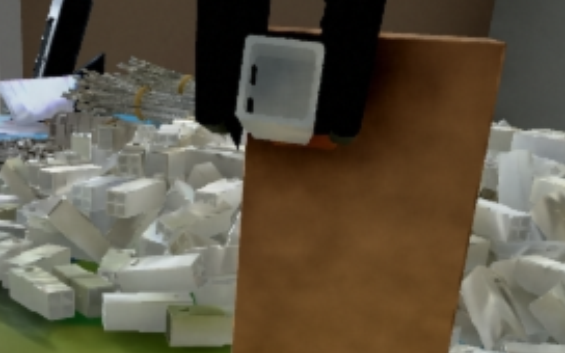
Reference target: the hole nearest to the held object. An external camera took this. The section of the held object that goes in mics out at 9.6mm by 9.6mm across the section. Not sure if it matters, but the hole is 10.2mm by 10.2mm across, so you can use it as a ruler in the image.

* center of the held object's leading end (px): (284,110)
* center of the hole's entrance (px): (306,112)
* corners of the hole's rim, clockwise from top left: (276,73), (344,77), (336,149), (270,144)
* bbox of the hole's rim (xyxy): [270, 73, 344, 149]
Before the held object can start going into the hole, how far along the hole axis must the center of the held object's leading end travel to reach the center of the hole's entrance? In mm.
Hard to tell from nearly end-on: probably 0 to 7 mm. A side view would settle it.
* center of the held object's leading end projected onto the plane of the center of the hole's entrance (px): (285,108)
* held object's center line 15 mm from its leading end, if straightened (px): (276,122)
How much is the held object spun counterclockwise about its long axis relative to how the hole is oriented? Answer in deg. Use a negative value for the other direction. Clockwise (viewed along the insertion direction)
-3
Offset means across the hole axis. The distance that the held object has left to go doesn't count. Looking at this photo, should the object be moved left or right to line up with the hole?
It should be moved right.
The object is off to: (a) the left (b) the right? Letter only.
a
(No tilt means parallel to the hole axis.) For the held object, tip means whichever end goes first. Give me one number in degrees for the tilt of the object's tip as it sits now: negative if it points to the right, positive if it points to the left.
+2°
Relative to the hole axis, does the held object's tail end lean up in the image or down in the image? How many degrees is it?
up, 13°
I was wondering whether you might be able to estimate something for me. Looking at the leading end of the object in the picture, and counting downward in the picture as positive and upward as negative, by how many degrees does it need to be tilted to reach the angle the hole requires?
-13°
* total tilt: 13°
